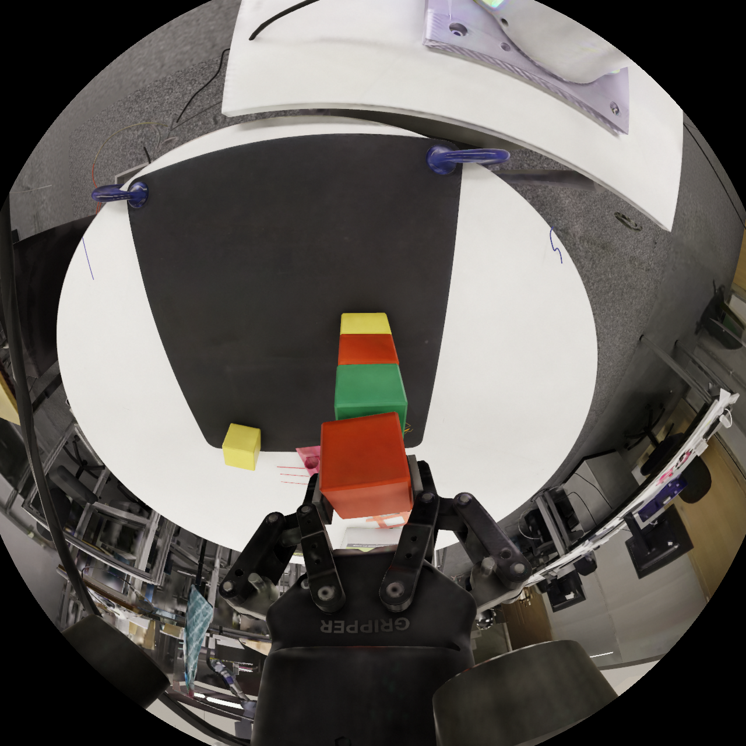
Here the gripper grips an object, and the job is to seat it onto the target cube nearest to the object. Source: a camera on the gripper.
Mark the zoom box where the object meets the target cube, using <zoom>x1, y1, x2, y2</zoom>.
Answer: <zoom>250, 340, 420, 510</zoom>
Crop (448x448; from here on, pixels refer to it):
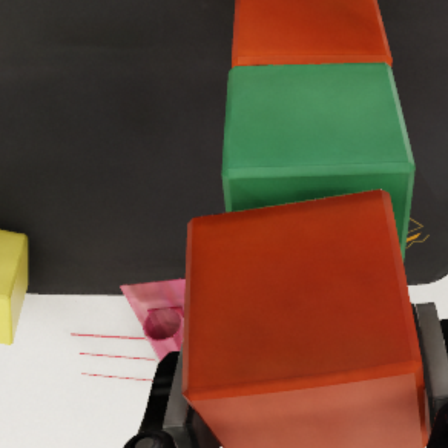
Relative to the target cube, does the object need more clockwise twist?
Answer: Yes.
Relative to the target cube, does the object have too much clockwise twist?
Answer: No.
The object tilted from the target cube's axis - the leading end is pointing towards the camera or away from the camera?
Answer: Towards
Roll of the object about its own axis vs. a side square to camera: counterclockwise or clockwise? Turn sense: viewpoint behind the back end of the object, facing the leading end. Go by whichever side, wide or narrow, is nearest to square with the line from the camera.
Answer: Counterclockwise
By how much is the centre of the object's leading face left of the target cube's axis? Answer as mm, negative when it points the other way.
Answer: 4.9
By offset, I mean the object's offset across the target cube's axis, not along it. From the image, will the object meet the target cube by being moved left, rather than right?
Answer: No
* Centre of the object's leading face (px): (303, 257)
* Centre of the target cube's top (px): (319, 237)
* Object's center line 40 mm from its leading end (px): (313, 393)
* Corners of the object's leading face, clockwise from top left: (187, 213), (386, 183), (400, 292), (235, 316)
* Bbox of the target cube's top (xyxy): [224, 168, 414, 295]
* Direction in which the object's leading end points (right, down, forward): [-0.08, -0.65, 0.75]
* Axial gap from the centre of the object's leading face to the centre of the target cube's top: 7.3 mm
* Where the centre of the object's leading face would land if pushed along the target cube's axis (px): (301, 237)
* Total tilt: 5°
